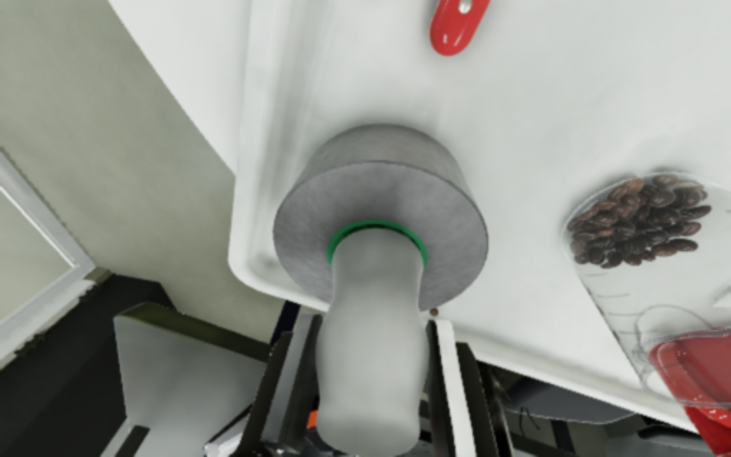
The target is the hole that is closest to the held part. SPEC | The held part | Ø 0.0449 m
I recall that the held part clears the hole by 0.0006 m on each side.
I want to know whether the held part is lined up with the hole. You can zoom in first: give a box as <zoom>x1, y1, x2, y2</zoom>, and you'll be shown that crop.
<zoom>250, 117, 590, 457</zoom>
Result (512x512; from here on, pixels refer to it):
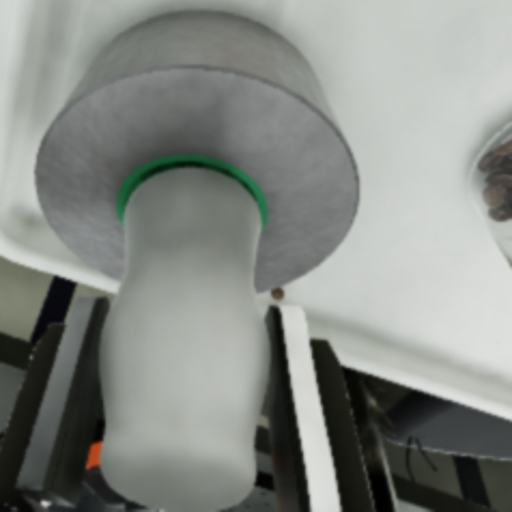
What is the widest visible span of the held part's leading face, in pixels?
136 px
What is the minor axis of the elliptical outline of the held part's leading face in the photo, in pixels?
104 px
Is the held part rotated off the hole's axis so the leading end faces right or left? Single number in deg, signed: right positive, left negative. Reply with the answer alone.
-1
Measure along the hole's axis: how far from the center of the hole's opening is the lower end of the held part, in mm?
3.9 mm
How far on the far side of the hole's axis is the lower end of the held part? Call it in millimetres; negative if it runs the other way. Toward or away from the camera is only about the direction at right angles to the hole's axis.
0.4
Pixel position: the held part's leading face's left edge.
(124, 218)
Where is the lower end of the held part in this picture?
(191, 224)
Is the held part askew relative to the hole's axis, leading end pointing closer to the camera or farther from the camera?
farther
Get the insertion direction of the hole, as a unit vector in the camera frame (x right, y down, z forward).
[0.10, -0.63, 0.77]
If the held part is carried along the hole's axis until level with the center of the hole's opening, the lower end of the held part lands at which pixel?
(192, 215)
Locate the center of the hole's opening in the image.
(190, 214)
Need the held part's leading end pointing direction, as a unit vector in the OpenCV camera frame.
[0.08, -0.53, 0.85]
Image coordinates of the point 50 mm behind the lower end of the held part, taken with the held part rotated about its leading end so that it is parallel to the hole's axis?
(178, 388)
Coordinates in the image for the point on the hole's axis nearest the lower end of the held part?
(189, 223)
